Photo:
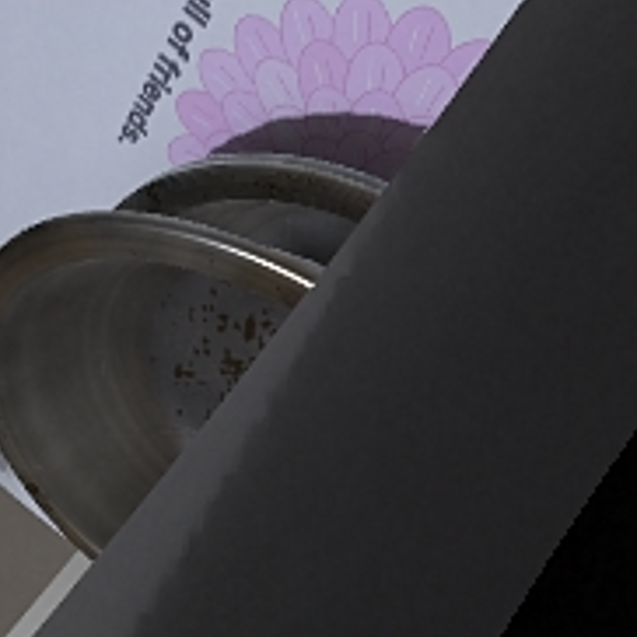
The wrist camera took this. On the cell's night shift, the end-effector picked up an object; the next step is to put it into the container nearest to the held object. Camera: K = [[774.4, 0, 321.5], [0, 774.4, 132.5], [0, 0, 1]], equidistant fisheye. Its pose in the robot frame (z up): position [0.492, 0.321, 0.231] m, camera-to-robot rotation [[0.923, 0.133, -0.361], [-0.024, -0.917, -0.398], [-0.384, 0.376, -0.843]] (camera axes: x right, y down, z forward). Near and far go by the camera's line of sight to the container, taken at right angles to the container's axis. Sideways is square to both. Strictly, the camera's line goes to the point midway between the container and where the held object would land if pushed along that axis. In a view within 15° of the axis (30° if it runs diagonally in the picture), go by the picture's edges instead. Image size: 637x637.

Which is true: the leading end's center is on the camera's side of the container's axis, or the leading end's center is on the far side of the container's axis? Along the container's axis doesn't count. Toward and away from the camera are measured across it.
camera's side

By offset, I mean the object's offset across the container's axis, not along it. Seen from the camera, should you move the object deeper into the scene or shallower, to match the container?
Deeper

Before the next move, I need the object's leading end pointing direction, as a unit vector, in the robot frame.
[-0.01, 0.00, -1.00]

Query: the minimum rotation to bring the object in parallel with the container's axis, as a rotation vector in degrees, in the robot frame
[0, 0, 0]

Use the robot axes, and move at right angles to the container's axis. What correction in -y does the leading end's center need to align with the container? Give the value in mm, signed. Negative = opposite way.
10

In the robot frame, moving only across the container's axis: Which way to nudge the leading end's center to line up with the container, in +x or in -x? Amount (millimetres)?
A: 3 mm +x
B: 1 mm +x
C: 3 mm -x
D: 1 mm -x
A
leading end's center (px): (289, 392)
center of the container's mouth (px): (301, 413)
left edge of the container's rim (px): (105, 281)
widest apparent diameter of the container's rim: 477 px
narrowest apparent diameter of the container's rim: 320 px
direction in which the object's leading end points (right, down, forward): [0.38, -0.38, 0.85]
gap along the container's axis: 1 mm
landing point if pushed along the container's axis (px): (291, 389)
